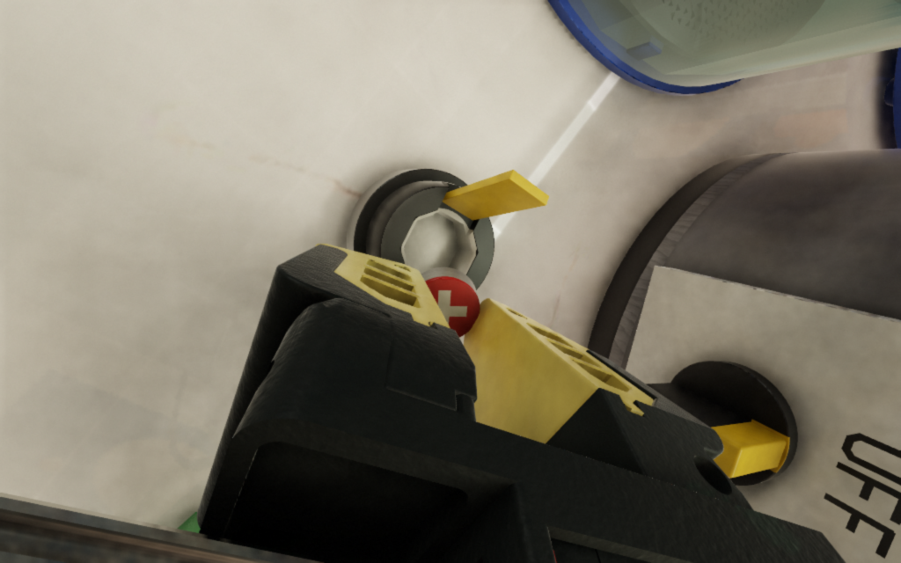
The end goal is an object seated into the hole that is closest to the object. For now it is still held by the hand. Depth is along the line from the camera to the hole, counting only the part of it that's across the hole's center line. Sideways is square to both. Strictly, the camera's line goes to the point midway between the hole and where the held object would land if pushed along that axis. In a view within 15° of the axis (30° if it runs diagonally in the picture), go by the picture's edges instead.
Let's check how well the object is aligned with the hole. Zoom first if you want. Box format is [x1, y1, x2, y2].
[260, 70, 600, 410]
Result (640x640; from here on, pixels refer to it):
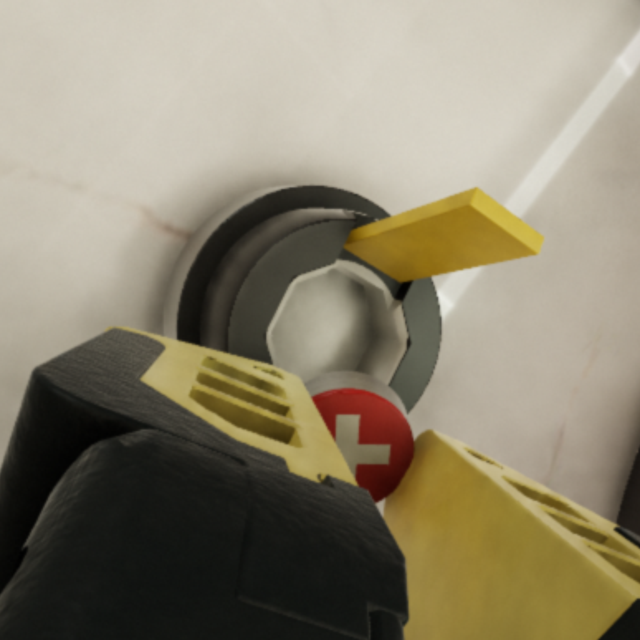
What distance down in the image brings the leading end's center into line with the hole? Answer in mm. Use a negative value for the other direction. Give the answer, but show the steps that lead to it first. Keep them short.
Leading end at (343, 429), hole at (336, 349)
Gap along the axis ≈ 8.3 mm
Pushed straight in, it lands at (324, 417)
Its miss has a component of 64.6 px down in the image
Scale that way ≈ 5.67 px/mm
Offset = 64.6 / 5.67 = 11.4 mm
=> -11.4
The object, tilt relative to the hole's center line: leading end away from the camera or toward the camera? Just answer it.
Away
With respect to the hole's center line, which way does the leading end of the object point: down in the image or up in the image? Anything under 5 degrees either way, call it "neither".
Up
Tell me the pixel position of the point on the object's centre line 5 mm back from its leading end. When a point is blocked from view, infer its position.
(344, 444)
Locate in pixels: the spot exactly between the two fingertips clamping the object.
(348, 429)
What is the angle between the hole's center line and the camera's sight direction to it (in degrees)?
26 degrees
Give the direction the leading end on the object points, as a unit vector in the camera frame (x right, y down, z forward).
[-0.06, -0.44, 0.90]
